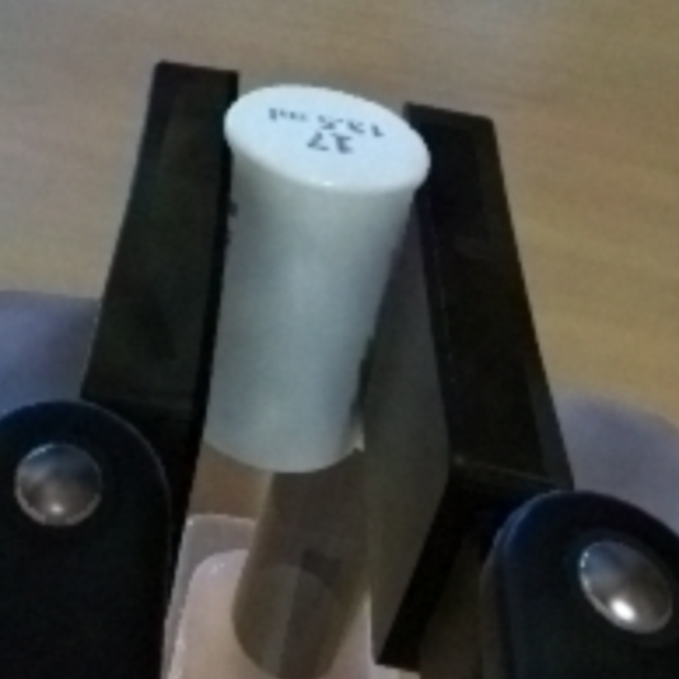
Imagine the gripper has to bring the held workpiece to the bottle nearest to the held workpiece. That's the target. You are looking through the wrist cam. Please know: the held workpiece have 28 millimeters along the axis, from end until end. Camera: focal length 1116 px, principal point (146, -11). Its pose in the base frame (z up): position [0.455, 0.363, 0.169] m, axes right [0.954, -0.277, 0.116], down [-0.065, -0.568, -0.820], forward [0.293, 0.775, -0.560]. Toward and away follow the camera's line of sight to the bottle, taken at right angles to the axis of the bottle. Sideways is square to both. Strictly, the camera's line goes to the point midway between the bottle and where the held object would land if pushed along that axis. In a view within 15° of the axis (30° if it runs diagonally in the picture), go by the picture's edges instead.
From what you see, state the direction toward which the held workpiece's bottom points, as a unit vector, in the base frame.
[-0.08, -0.20, -0.98]

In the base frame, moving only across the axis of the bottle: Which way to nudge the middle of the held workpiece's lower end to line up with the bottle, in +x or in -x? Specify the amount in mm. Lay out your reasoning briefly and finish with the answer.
Move right ≈ 8.6 mm, along [0.78, -0.62, 0.00]
Move away from the camera ≈ 6.1 mm, along [0.62, 0.78, 0.00]
x: 8.6 × 0.78 + 6.1 × 0.62 = 10.5 mm
=> +x, 10.5 mm

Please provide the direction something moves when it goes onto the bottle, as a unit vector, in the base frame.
[0.00, 0.00, -1.00]

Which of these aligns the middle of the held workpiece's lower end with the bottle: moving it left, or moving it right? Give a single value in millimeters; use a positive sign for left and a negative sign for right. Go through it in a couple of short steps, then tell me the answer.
Bottom at (268, 399), bottle at (335, 496)
Gap along the axis ≈ 18.0 mm
Pushed straight on, it lands at (235, 512)
Its miss has a component of 90.1 px left
Scale that way ≈ 10.44 px/mm
Offset = 90.1 / 10.44 = 8.6 mm
=> -8.6

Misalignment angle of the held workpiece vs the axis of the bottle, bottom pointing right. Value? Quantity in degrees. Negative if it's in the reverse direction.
4

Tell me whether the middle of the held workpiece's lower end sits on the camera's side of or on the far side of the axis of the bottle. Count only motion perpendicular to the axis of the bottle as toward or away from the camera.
Camera's side

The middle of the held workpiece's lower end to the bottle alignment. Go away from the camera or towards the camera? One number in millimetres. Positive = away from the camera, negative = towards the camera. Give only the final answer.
6.1

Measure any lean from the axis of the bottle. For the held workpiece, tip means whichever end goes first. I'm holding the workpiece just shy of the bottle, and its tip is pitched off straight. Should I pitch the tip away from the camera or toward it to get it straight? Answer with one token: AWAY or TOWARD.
AWAY
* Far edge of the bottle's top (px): (351, 443)
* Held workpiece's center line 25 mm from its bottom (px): (322, 156)
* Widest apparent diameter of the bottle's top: 139 px
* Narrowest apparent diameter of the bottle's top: 112 px
